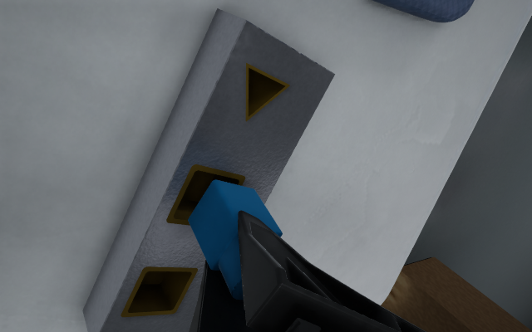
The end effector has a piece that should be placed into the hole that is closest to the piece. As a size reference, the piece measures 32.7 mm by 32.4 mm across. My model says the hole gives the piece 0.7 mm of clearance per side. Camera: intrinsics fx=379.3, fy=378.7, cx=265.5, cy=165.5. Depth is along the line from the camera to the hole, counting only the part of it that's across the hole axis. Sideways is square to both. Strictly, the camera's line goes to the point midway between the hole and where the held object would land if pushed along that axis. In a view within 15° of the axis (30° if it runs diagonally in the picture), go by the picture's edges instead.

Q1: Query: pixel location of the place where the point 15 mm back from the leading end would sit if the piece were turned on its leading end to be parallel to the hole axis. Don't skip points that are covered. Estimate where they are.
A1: x=233, y=218
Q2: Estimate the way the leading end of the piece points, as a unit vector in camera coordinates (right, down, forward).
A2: [-0.44, -0.58, 0.68]
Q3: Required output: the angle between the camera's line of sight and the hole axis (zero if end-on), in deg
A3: 42°
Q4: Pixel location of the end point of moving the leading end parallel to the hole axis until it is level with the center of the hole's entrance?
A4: x=214, y=195
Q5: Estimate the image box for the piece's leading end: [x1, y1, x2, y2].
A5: [186, 178, 256, 227]
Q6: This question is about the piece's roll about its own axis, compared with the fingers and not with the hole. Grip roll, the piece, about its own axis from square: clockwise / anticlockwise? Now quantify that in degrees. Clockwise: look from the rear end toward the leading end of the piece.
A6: 0°
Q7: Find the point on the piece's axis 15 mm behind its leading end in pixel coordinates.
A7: x=231, y=221
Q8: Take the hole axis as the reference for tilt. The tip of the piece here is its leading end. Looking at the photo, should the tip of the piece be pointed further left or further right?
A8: It should be pointed further left.
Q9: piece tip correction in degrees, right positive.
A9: -8
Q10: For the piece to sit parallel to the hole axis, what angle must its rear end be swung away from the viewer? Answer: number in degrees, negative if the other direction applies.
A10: -4
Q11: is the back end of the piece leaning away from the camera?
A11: yes
